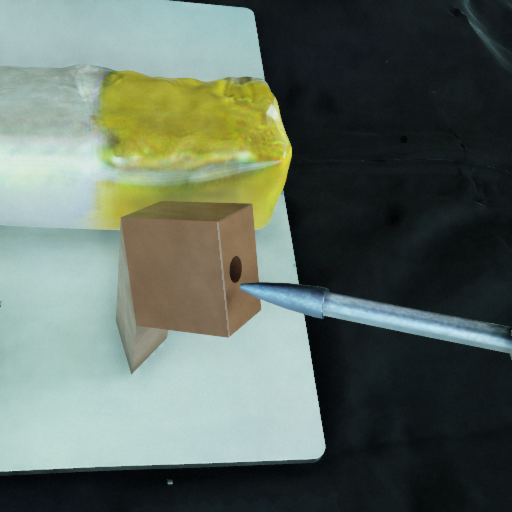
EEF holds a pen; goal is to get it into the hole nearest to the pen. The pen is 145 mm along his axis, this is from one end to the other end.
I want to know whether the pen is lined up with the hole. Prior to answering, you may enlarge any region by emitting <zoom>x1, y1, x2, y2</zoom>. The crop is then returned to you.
<zoom>200, 220, 340, 360</zoom>
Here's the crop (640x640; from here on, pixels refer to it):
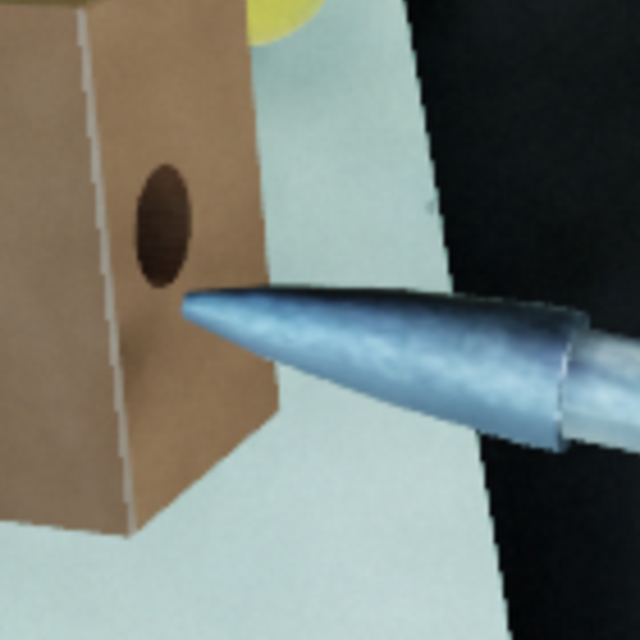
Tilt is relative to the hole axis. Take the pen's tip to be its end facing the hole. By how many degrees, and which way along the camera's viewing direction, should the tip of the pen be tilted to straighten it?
8° away from the camera
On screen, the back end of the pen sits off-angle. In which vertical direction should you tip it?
Up
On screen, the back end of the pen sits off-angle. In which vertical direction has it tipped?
Down
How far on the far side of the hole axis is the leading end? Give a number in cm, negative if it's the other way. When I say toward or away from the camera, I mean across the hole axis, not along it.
-0.06
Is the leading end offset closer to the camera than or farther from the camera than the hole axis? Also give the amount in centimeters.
0.06 cm closer
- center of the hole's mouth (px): [163, 226]
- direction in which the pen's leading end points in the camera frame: [-0.93, -0.17, 0.32]
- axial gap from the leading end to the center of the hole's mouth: 0.28 cm
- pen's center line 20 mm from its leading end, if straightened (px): [436, 327]
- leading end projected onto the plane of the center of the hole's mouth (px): [153, 301]
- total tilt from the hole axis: 10°
